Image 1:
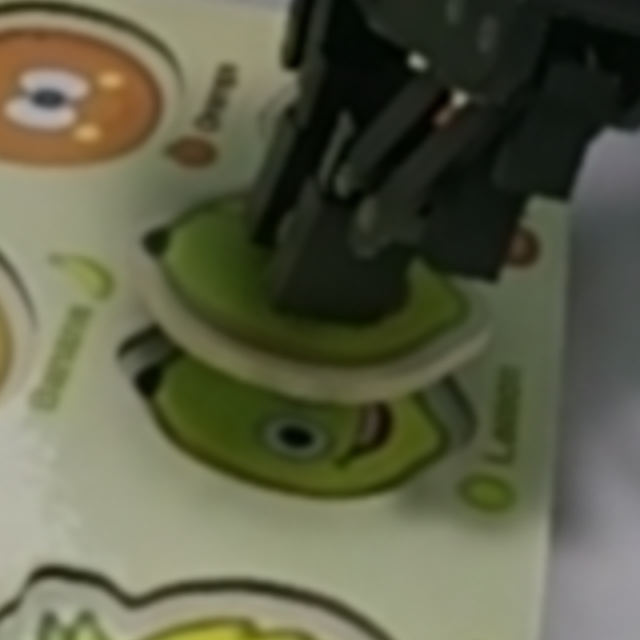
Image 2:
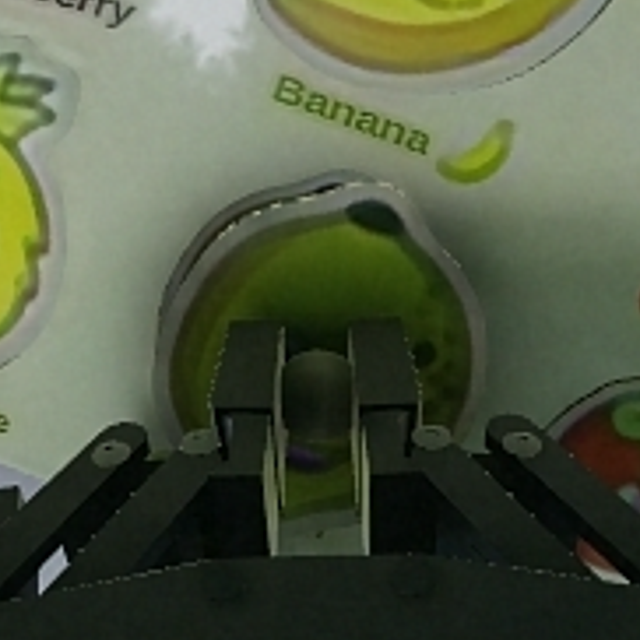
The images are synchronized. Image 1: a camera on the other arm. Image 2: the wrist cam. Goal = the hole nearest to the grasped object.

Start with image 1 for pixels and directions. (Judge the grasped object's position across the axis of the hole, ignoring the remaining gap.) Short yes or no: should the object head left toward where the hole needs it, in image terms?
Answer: No

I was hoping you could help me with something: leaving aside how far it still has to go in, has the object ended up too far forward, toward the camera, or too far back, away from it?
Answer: back
